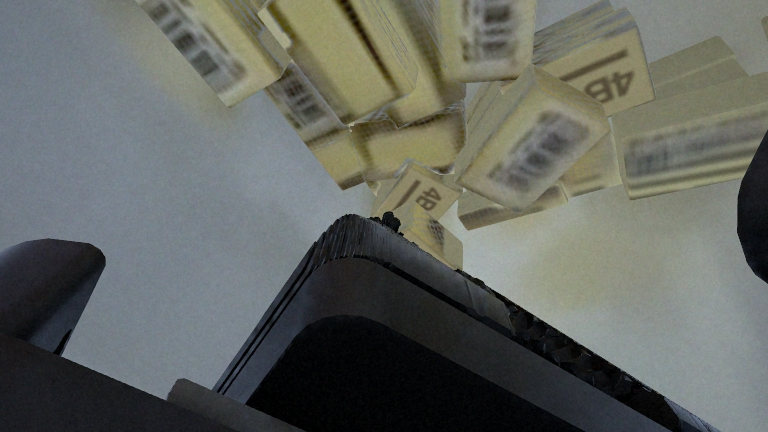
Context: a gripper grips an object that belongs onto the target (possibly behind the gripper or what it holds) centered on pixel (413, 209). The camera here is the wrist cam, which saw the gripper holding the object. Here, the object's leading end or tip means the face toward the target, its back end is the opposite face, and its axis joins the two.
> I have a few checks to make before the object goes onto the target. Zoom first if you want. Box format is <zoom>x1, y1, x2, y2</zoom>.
<zoom>300, 130, 500, 330</zoom>
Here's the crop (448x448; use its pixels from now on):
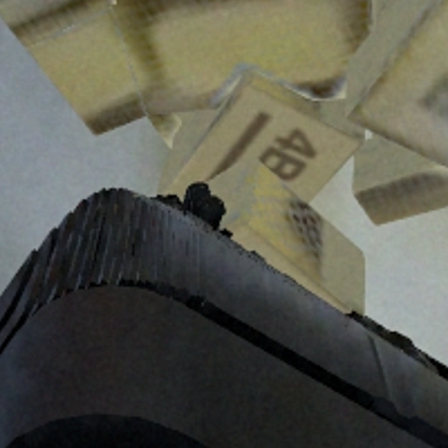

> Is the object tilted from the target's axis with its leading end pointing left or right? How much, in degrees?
1° left

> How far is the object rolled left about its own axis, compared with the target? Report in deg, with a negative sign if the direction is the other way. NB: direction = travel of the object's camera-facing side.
-18

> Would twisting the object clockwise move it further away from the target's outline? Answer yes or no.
Yes

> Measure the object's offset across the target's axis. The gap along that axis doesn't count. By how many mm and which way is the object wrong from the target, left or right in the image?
3.7 mm left

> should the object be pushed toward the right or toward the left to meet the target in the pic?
toward the right

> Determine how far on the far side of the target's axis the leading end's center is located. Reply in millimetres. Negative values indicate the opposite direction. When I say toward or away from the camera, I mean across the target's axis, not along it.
-0.1
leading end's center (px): (213, 257)
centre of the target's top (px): (254, 177)
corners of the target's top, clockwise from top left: (245, 80), (369, 142), (261, 259), (150, 208)
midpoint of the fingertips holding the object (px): (214, 284)
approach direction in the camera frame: [0.14, -0.70, 0.70]
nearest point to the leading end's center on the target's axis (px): (242, 262)
